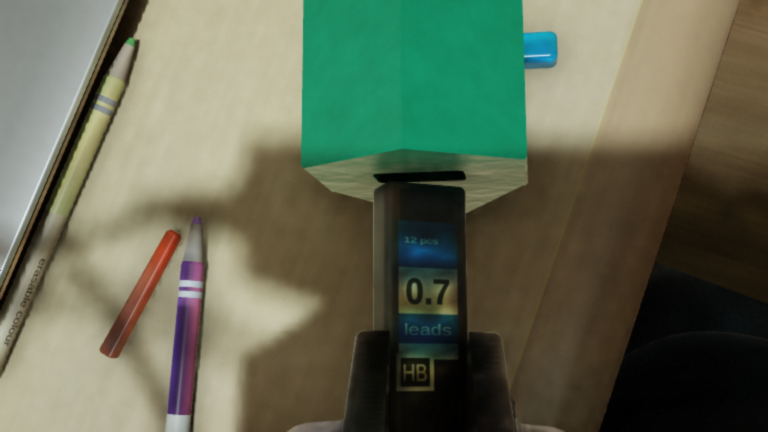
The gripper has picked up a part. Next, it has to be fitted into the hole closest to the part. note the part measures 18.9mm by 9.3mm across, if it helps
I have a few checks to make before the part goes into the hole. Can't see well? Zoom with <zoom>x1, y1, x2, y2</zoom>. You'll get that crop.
<zoom>230, 12, 650, 432</zoom>
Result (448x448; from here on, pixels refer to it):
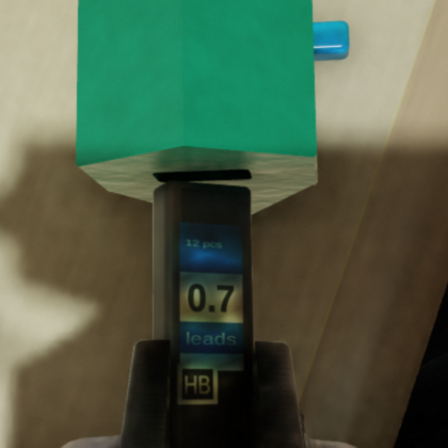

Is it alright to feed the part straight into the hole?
Not yet. Turn the part 31° counterclockwise, as seen from its back end. Then slide it straight in.

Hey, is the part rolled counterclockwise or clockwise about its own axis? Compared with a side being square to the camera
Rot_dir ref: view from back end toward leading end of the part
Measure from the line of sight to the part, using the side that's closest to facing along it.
clockwise

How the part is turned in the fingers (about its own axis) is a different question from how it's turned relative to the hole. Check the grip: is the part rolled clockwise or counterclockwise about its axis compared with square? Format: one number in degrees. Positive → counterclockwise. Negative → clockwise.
-23

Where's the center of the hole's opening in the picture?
(202, 176)

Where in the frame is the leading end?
(201, 186)

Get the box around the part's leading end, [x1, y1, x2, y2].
[150, 178, 253, 194]

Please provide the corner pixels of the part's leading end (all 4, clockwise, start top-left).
(150, 187), (167, 178), (253, 185), (233, 194)

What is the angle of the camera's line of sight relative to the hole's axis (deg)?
78°

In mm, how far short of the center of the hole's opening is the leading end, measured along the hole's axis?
2 mm

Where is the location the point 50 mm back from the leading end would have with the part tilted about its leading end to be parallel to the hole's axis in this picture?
(204, 437)

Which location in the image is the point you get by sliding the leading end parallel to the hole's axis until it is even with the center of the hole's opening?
(201, 176)
